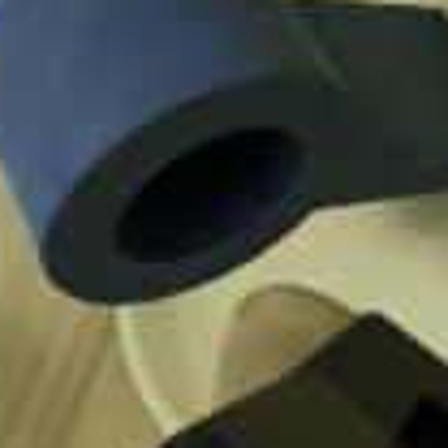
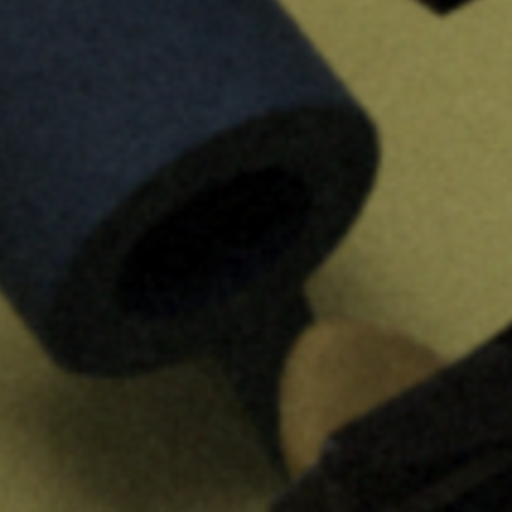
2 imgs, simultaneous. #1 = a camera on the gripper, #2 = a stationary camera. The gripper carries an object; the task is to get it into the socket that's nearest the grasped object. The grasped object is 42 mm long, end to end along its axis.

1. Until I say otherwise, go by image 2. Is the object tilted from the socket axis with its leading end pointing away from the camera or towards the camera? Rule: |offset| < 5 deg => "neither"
neither
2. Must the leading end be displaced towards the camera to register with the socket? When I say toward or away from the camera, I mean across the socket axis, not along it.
No
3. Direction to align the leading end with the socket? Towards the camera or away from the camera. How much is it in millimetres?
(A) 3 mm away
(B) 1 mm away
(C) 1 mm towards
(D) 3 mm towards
A
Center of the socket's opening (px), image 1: (210, 195)
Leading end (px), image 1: (254, 293)
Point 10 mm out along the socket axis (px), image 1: (245, 259)
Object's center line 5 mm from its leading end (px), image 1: (273, 331)
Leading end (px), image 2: (316, 326)
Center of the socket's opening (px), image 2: (214, 242)
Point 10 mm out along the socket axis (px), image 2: (267, 311)
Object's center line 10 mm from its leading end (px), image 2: (364, 401)
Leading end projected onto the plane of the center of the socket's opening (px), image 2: (229, 213)
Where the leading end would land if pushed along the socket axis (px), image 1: (195, 181)
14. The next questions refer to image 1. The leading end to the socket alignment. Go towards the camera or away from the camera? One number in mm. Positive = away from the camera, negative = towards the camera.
4
